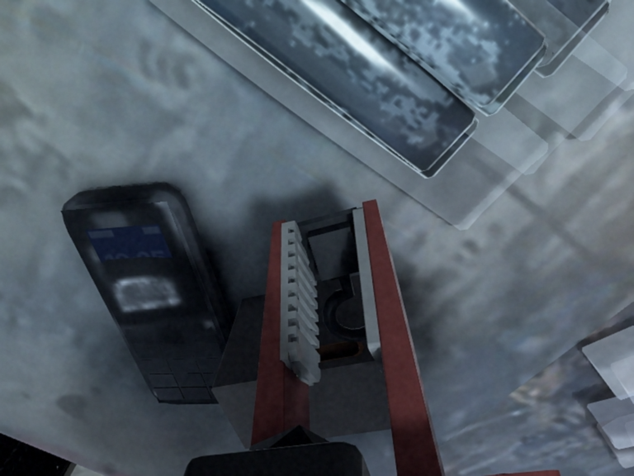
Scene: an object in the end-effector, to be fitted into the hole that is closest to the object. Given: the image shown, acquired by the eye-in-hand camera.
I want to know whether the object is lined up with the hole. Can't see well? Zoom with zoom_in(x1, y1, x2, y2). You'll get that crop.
zoom_in(240, 190, 460, 410)
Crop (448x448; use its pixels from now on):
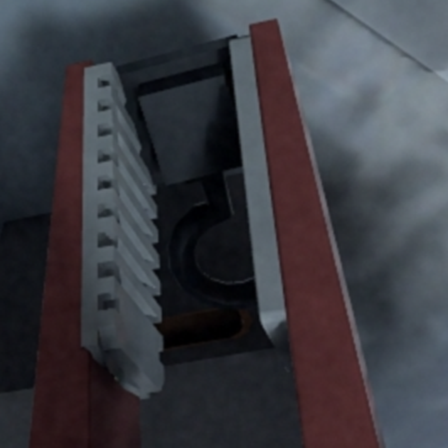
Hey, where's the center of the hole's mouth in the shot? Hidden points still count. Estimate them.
x=179, y=330
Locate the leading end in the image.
x=248, y=306
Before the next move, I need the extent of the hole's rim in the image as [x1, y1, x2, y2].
[118, 306, 243, 353]
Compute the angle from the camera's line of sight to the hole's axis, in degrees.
48°
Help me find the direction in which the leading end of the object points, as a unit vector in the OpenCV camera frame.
[0.27, 0.89, 0.36]
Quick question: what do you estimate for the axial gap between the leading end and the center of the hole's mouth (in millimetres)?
6.8 mm
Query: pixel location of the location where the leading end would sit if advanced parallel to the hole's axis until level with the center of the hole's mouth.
x=259, y=337
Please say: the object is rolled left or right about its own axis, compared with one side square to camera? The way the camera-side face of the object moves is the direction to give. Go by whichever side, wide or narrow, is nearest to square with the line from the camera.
Left
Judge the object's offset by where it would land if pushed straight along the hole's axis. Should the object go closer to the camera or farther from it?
Farther
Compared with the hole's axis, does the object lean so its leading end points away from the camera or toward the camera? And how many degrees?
Toward, 6°
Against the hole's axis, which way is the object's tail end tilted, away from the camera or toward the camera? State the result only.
Away
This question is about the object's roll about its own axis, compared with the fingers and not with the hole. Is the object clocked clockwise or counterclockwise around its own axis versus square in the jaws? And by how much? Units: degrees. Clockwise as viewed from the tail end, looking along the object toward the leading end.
Counterclockwise, 7°
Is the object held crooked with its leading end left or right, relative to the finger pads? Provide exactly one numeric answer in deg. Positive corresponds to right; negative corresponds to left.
0
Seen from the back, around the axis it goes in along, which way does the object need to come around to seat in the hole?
Clockwise
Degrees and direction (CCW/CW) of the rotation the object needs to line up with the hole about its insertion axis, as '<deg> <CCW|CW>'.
5 CW
